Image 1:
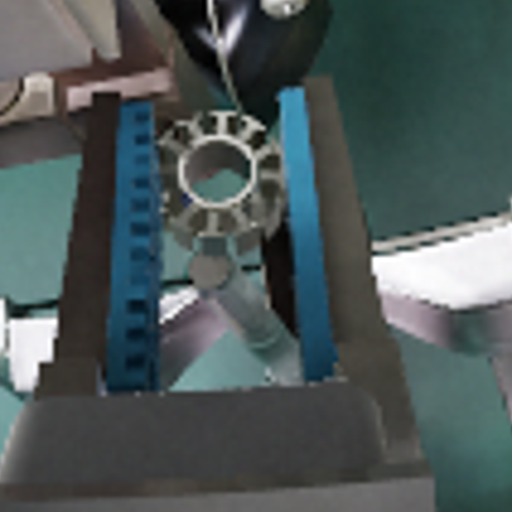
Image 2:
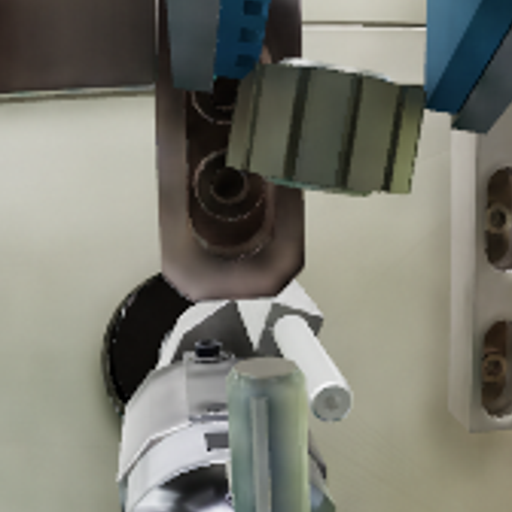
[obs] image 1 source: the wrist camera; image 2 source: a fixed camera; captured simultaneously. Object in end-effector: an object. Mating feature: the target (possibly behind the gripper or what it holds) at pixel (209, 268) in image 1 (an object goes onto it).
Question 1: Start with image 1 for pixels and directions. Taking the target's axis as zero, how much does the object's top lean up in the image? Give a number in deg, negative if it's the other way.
0.3
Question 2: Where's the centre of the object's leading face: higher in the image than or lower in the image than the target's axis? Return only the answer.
Higher
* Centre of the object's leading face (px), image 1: [220, 198]
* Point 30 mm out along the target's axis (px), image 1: [157, 205]
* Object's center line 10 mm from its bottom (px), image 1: [217, 174]
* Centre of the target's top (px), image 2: [265, 365]
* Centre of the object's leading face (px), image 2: [316, 187]
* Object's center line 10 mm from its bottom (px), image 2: [333, 82]
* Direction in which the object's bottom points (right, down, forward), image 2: [-0.16, 0.97, 0.20]
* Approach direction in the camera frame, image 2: [0.01, 0.98, 0.22]
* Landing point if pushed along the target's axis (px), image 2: [319, 349]
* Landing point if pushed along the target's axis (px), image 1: [243, 232]
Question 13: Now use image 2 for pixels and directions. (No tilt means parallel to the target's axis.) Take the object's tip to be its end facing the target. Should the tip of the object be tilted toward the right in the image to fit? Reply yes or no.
yes
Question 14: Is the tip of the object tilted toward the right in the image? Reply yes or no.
no
